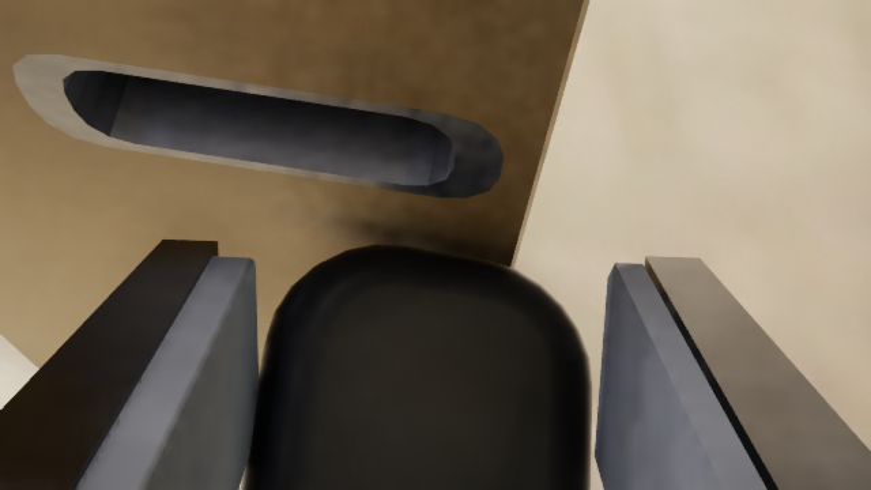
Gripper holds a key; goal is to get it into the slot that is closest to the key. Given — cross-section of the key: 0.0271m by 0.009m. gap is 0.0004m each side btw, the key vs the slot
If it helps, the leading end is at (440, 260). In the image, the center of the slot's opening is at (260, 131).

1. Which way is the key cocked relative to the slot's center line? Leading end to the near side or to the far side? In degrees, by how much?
far side, 0.8 deg

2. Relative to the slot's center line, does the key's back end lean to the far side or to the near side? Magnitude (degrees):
near side, 0.8 deg

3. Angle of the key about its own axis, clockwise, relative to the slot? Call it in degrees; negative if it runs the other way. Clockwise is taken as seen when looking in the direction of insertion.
11.3

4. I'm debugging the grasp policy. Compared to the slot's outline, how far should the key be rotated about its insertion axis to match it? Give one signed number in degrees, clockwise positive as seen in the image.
-11.3°

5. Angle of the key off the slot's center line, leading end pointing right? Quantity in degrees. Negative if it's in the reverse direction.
-3.5

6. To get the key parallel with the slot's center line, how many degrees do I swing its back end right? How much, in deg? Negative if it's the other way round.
-3.5

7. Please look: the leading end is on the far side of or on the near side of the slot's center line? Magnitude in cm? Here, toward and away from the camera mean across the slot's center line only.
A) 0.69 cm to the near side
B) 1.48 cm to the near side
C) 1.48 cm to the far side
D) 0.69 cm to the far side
C

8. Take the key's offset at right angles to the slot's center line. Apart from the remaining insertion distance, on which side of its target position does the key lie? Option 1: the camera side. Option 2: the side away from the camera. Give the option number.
2

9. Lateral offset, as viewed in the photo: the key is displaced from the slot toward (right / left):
Right

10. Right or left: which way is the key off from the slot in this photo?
It's off to the right.

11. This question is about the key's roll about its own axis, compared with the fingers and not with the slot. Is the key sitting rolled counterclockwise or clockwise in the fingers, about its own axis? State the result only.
clockwise
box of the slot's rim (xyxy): [64, 70, 453, 184]
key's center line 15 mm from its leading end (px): (423, 432)
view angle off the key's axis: 66.3 deg
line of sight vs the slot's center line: 61.6 deg
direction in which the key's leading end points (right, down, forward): [0.09, -0.91, 0.42]
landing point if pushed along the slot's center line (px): (441, 254)
